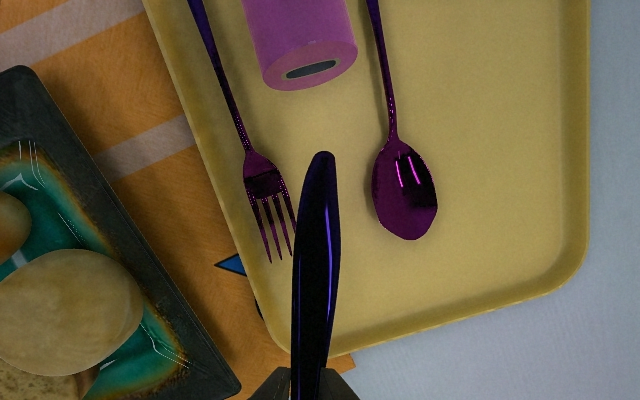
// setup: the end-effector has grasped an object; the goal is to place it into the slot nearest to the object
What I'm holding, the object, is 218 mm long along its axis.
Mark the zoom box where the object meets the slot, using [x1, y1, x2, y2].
[170, 0, 480, 310]
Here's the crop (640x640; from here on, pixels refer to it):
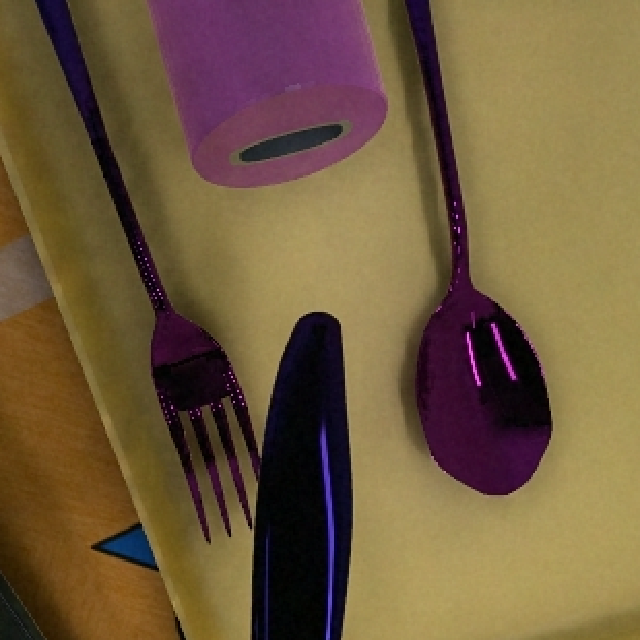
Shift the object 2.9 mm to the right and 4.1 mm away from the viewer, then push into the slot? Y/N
No. Tilt the object's rear end 20° to the right, pivoting on its leading end. Then make that move, and slide it straight in.
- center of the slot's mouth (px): [291, 143]
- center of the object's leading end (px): [319, 310]
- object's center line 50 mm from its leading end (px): [298, 583]
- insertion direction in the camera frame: [-0.27, -0.96, -0.05]
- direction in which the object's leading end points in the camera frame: [0.08, -1.00, -0.06]
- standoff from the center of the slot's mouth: 31.1 mm
